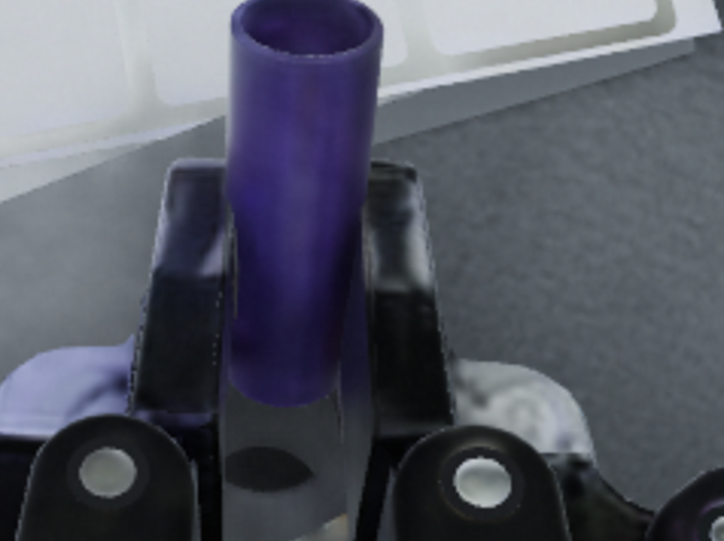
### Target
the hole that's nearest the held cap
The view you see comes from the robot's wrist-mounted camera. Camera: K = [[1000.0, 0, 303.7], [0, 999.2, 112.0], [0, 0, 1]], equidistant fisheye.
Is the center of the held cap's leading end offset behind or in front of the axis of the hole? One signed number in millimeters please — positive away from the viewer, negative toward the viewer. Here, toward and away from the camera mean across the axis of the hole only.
+6.9
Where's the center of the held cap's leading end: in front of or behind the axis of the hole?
behind
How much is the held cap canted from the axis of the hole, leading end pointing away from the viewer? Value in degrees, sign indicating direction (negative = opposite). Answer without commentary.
-14.3
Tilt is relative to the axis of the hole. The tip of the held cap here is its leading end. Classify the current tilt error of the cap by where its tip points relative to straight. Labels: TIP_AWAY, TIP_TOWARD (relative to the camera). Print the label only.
TIP_TOWARD
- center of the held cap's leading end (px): (284, 361)
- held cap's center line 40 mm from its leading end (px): (303, 69)
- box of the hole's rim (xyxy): [192, 360, 338, 491]
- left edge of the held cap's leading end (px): (222, 357)
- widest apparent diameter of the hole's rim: 146 px
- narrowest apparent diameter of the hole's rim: 130 px
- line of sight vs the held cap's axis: 42.0°
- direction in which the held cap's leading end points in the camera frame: [-0.06, 0.83, 0.55]
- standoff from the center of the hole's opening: 3.1 mm
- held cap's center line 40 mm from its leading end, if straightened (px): (301, 142)
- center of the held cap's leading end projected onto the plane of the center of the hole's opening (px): (283, 373)
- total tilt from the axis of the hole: 14.3°
